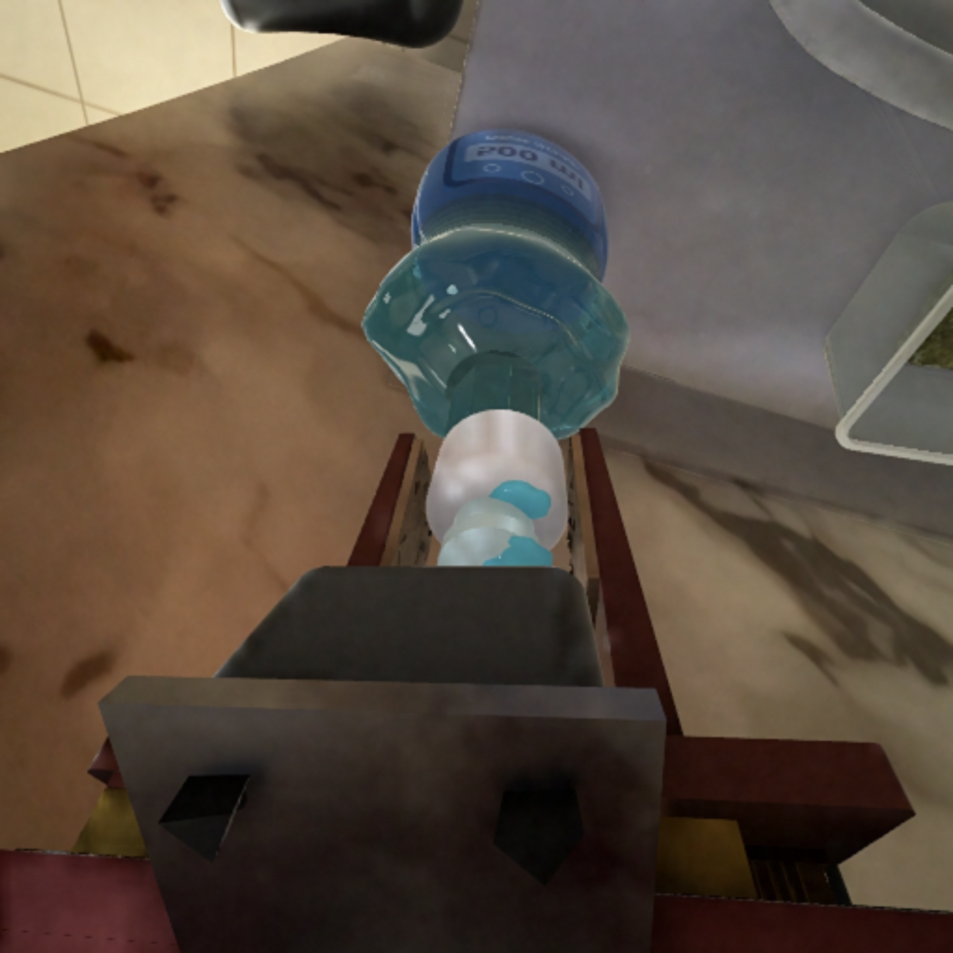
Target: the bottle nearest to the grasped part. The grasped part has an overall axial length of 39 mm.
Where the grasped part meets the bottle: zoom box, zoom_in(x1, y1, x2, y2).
zoom_in(320, 350, 660, 690)
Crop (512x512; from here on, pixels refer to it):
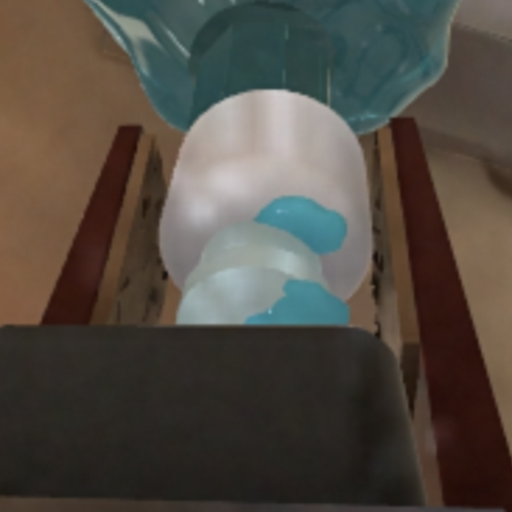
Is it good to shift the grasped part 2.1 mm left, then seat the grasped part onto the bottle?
No. Tilt the grasped part's tail end 14.0° to the far side, pivoting on its leading end. Then make that move, and slide it straight on.
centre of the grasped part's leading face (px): [270, 176]
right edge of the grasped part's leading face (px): [364, 183]
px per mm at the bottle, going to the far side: 4.4
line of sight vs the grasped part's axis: 29.8°
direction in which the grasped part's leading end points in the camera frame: [0.08, -0.51, 0.86]
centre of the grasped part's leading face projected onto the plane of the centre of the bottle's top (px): [272, 146]
